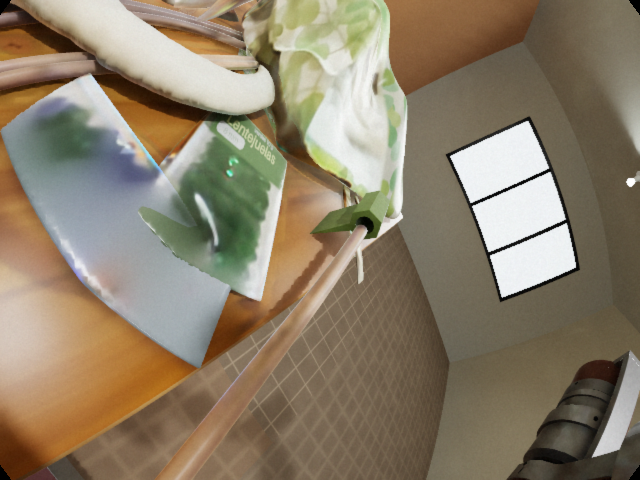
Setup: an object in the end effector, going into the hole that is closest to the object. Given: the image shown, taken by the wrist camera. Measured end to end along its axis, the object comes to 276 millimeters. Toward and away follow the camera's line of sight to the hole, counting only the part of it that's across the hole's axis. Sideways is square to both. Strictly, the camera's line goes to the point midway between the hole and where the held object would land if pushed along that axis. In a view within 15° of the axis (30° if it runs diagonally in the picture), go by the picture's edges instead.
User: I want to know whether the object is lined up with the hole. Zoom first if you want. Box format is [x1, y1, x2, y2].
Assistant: [320, 190, 420, 290]
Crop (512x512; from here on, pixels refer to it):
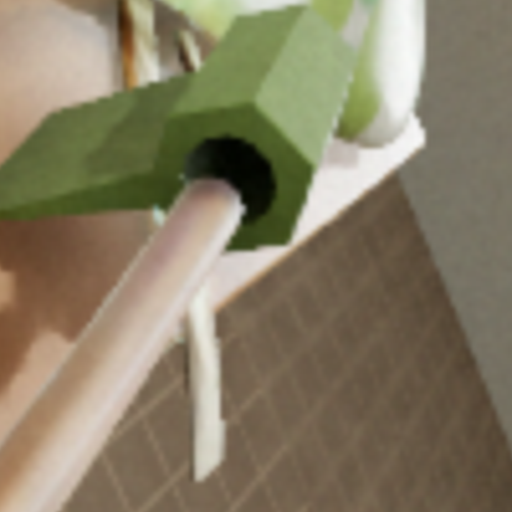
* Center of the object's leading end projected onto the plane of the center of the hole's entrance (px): [219, 192]

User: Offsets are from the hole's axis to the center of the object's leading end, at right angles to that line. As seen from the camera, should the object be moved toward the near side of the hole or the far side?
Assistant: near

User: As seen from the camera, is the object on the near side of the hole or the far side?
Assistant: far
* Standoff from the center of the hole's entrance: 4 mm
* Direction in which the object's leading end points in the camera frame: [0.41, -0.46, 0.79]
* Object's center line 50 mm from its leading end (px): [83, 395]

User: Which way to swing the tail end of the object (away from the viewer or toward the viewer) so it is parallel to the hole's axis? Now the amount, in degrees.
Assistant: Toward, 4 deg

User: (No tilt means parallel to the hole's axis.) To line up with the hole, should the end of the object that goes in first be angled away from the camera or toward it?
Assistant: away

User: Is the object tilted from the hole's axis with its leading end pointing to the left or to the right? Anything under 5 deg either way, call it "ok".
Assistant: ok

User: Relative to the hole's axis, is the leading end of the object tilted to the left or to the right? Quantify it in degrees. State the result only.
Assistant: Right, 3 deg
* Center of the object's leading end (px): [212, 204]
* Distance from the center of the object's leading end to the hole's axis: 2 mm
